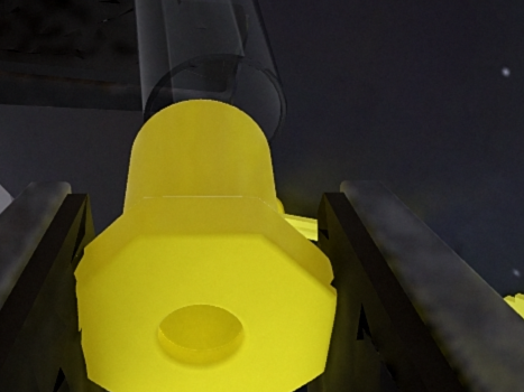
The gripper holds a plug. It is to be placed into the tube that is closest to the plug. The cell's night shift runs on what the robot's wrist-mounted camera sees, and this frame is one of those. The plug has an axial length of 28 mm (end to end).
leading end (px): (200, 161)
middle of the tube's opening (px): (215, 119)
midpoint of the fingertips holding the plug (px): (205, 300)
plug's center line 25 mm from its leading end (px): (200, 311)
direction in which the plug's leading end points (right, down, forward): [0.01, -0.70, 0.71]
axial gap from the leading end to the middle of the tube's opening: 12.9 mm
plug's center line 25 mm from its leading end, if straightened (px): (228, 332)
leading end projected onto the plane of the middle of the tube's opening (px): (189, 94)

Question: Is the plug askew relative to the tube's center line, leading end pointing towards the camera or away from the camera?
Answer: away

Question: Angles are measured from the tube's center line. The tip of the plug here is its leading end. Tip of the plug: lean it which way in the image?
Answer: Left

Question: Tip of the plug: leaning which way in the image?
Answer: Right

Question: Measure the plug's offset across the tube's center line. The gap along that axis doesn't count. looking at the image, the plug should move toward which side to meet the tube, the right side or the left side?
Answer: the right side

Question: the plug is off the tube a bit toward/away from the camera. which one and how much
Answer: toward, 4.6 mm

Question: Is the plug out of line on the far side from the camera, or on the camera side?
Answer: On the camera side, 4.6 mm.
